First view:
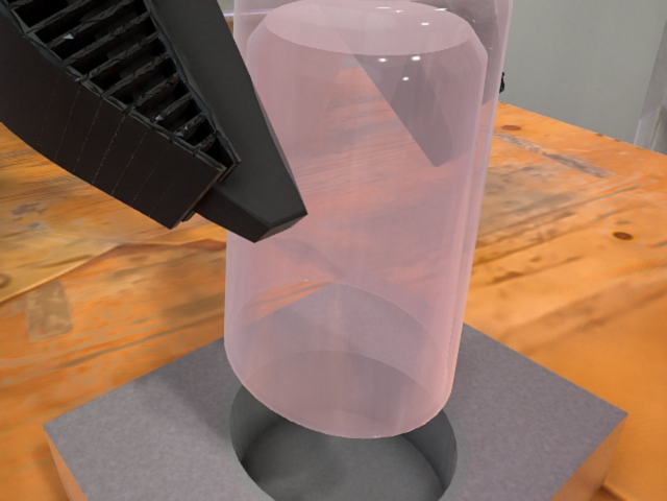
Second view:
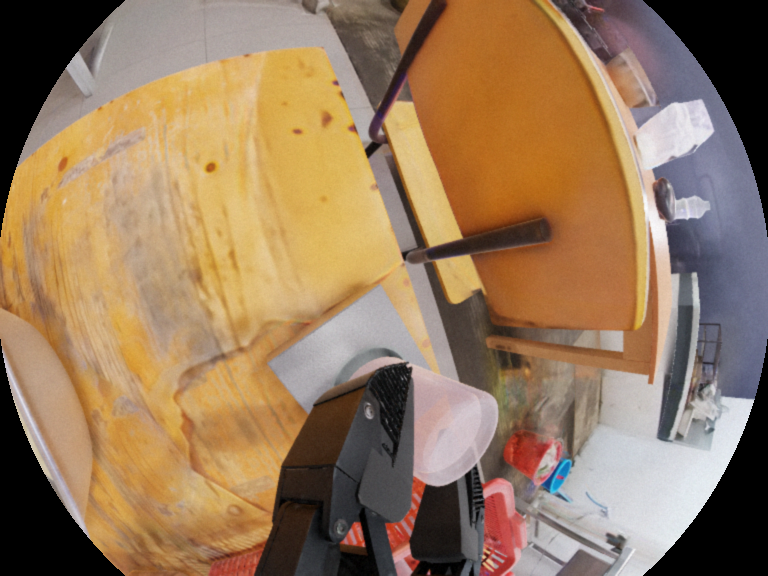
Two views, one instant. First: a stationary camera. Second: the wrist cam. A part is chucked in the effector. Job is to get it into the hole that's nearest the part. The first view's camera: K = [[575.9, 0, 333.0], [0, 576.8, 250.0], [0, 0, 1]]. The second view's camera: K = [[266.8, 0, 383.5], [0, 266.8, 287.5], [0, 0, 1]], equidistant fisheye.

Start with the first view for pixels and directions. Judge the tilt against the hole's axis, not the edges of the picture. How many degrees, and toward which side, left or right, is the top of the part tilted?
3.3 degrees, right

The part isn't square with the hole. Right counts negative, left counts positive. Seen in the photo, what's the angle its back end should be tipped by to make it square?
3.3°

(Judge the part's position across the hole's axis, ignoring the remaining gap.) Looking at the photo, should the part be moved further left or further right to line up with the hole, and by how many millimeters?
Further right, 1.1 mm

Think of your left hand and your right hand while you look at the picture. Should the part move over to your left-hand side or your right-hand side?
It should move over to the right-hand side.

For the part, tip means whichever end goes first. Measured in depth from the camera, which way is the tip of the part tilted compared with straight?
Away from the camera

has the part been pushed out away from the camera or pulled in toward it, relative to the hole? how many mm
pushed out away from the camera, 4.1 mm
